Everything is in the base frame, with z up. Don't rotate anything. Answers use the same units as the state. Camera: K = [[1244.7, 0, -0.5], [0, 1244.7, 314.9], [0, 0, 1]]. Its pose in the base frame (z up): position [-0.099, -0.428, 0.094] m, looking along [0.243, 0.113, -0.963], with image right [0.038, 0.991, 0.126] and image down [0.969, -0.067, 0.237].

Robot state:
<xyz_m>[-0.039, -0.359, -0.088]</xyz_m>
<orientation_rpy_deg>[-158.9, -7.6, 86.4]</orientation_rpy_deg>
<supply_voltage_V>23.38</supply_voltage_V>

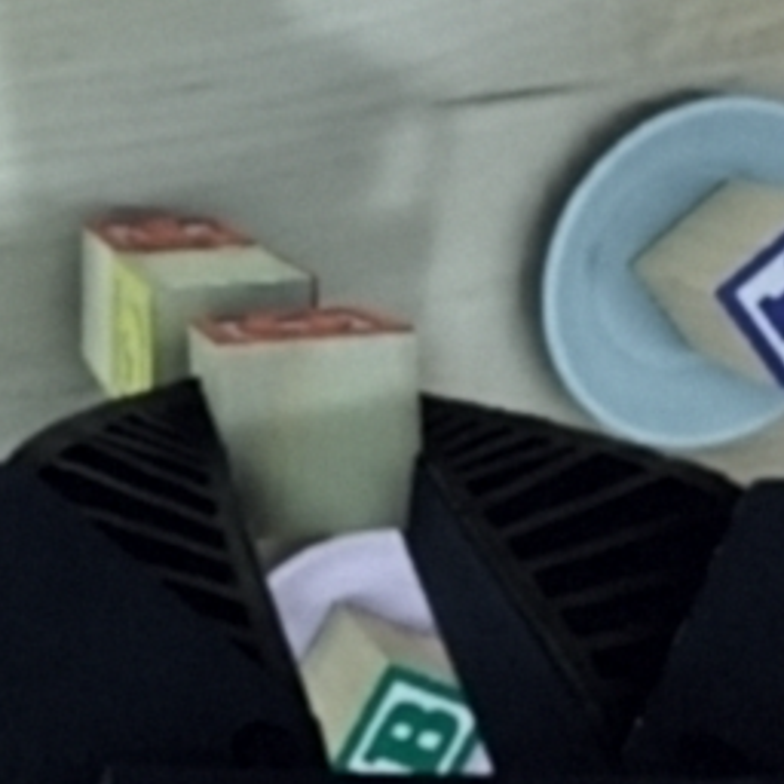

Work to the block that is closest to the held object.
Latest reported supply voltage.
23.38 V
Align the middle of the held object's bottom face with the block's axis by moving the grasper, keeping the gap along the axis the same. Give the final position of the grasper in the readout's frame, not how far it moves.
[-0.044, -0.365, -0.088]
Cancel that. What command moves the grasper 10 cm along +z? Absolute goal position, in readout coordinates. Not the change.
[-0.039, -0.359, 0.012]
